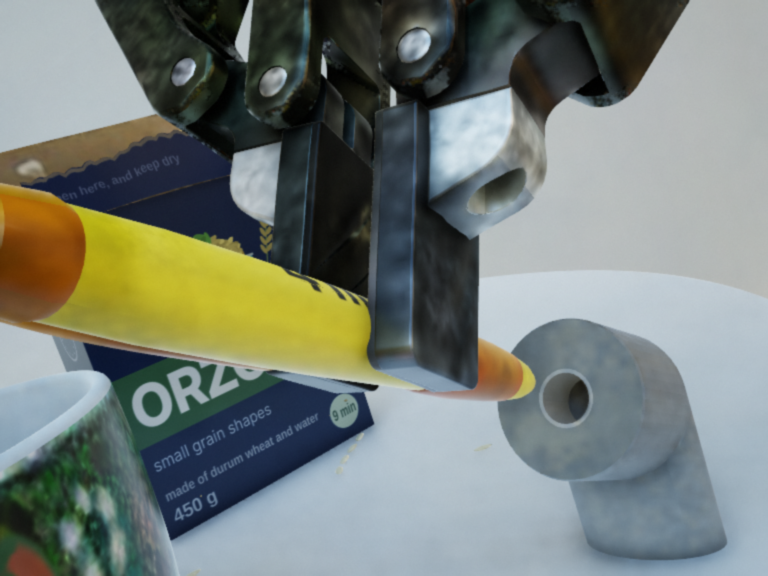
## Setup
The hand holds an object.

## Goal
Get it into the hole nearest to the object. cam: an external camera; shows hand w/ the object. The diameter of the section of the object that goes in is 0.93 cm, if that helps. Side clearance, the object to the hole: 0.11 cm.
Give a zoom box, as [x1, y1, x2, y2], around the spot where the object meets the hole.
[410, 270, 660, 520]
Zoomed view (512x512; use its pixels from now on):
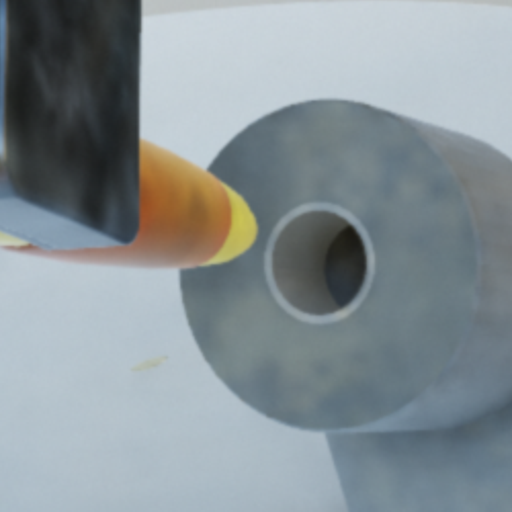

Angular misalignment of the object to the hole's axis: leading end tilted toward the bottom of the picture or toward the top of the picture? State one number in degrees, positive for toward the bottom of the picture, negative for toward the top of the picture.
2

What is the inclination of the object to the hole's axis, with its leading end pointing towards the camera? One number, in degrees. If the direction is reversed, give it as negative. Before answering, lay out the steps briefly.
If it were straight, the object would be seen about 30° from end-on
It's seen about 19° from end-on
Its tail end leans 30 - 19 = 11° nearer to the camera, so its leading end points further from the camera
Final answer: -11

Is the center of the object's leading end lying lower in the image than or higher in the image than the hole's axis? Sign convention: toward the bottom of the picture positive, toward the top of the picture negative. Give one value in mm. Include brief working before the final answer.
Leading end at (234, 229), hole at (318, 262)
Gap along the axis ≈ 18.0 mm
Pushed straight in, it lands at (315, 242)
Its miss has a component of 19.8 px toward the top of the picture
Scale that way ≈ 9.0 px/mm
Offset = 19.8 / 9.0 = 2.2 mm
Final answer: -2.2
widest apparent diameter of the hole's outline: 105 px
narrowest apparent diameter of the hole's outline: 94 px
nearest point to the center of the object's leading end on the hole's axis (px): (236, 251)
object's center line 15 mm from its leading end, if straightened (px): (155, 217)
